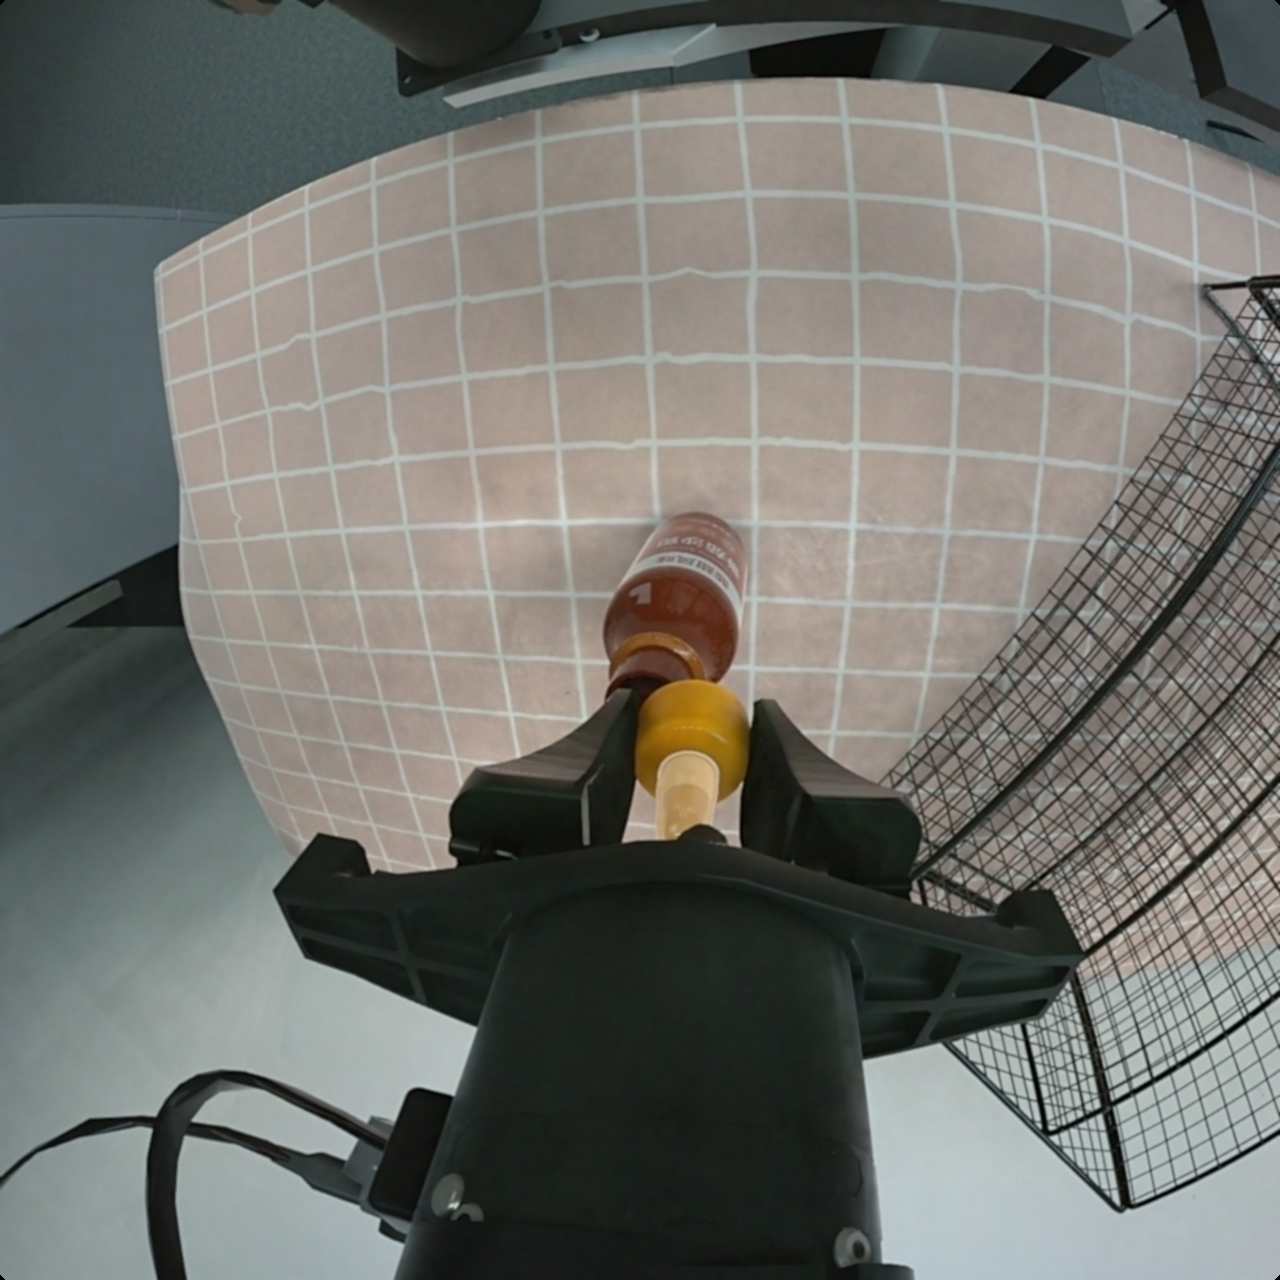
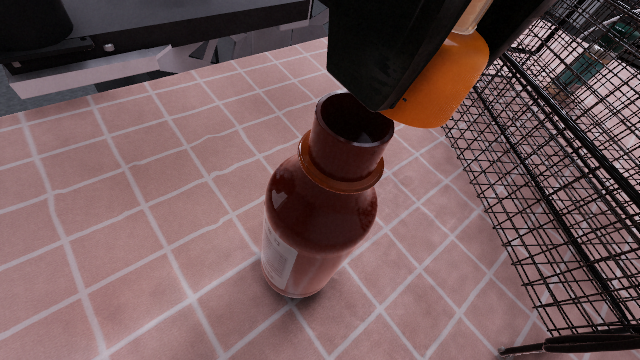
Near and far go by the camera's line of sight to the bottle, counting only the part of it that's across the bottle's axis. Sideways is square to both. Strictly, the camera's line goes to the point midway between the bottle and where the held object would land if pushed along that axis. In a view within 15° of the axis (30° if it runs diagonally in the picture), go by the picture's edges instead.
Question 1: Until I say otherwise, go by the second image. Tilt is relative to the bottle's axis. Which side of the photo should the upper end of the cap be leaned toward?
The left.

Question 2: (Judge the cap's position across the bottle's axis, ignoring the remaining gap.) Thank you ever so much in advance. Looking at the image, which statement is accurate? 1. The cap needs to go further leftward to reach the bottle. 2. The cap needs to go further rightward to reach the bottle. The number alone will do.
1

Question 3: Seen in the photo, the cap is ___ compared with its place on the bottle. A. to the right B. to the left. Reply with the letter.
A

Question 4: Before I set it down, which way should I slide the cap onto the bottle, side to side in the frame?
Left

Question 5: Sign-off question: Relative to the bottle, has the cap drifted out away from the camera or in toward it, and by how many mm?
Out away from the camera, 12.0 mm

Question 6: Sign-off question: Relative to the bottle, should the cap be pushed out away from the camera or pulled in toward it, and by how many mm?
In toward the camera, 12.0 mm

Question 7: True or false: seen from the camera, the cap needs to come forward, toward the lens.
True

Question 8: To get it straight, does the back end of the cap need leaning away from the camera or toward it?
Toward the camera

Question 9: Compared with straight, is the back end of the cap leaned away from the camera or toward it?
Away from the camera

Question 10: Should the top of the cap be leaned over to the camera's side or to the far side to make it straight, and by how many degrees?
To the camera's side, 4 degrees.
